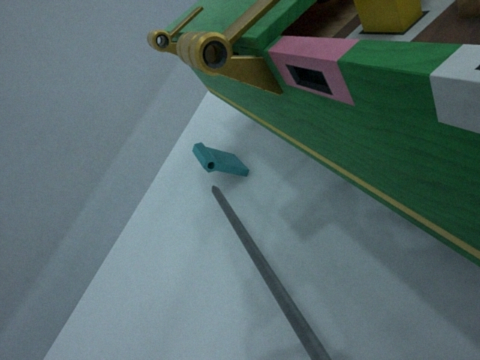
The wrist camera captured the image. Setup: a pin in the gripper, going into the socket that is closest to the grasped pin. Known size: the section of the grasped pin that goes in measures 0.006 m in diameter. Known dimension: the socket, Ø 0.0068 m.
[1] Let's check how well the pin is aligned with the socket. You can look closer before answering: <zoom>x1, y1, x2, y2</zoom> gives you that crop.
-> <zoom>150, 140, 250, 240</zoom>
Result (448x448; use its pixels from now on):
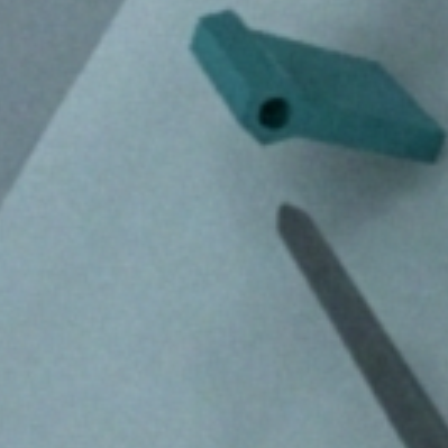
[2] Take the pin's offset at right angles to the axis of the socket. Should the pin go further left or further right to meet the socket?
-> right
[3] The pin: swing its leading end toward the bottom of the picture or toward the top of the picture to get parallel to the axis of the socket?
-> up
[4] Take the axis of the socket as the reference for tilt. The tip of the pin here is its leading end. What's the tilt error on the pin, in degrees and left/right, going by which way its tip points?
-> 2° right
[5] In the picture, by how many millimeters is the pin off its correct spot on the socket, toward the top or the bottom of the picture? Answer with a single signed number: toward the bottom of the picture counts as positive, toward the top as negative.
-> +1.1 mm
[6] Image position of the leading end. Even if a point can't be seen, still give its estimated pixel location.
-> (284, 209)
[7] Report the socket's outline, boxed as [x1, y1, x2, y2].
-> [257, 97, 291, 129]
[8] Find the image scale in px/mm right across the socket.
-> 5.1
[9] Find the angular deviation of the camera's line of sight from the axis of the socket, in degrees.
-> 30°
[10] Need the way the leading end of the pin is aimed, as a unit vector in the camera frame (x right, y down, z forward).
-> [-0.34, -0.39, 0.85]
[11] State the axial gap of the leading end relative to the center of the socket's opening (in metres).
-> 0.0339 m
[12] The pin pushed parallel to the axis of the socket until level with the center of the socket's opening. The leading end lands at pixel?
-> (231, 126)
